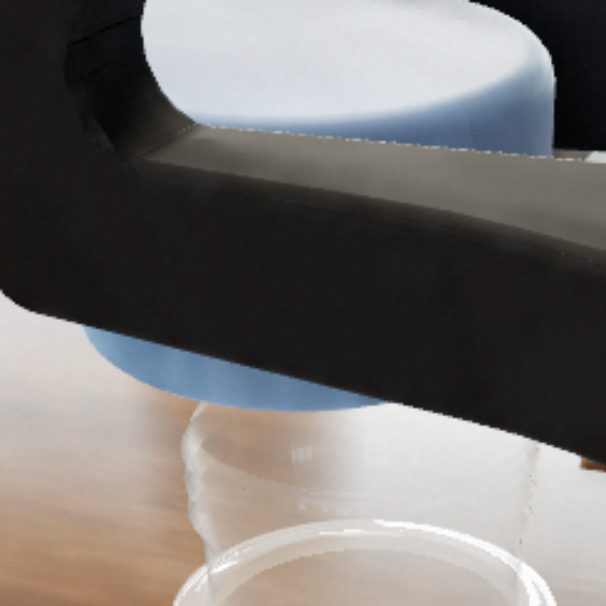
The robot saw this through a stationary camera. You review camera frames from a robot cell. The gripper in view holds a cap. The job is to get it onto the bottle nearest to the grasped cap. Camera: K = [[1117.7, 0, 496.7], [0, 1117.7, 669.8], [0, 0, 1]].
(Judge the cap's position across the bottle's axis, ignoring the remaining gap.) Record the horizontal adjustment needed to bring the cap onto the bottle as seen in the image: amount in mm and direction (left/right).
3 mm right

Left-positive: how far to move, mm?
-3 mm

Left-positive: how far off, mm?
3 mm

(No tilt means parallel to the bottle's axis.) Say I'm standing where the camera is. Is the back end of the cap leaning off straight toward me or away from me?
Toward

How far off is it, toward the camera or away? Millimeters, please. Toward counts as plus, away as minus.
+3 mm

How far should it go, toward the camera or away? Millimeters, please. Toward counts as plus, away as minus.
-3 mm

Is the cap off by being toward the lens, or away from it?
Toward the lens, 3 mm.

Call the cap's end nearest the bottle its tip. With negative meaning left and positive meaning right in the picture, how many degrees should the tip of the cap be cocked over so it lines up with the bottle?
-3°
